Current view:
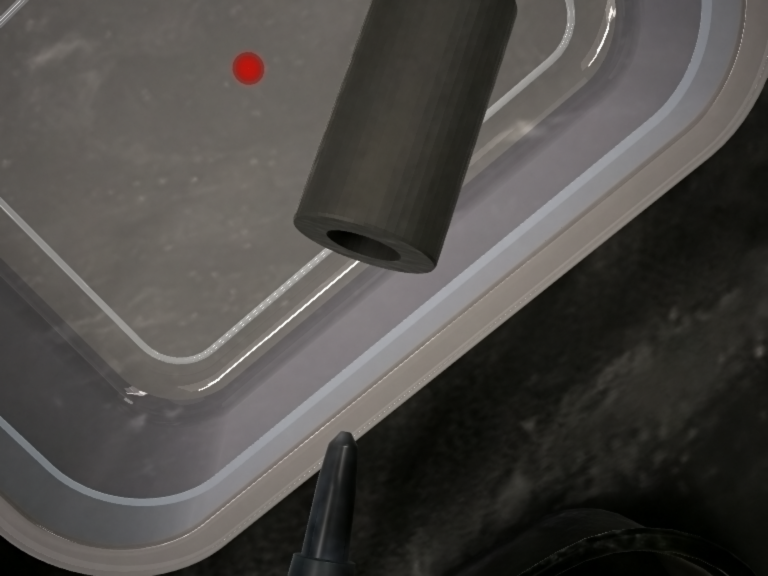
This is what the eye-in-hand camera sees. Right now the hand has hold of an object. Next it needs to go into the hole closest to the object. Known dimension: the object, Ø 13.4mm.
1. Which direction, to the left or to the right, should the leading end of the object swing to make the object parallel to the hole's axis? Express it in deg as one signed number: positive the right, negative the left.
9

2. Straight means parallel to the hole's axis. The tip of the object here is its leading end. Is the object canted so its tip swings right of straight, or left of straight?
Left

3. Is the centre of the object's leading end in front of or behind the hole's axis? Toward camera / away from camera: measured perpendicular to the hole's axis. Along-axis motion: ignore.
behind

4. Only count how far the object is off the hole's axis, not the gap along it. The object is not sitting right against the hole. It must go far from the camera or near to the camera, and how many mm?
Near to the camera, by 7.3 mm.
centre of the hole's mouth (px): (363, 245)
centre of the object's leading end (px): (345, 431)
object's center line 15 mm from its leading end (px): (332, 514)
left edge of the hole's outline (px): (326, 233)
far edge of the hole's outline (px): (361, 254)
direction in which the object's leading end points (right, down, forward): [0.16, -0.97, 0.20]
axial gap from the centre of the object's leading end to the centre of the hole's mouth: 32.8 mm
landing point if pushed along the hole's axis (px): (399, 267)
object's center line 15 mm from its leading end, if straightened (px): (319, 511)
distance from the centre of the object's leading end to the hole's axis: 10.6 mm
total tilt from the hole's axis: 9°
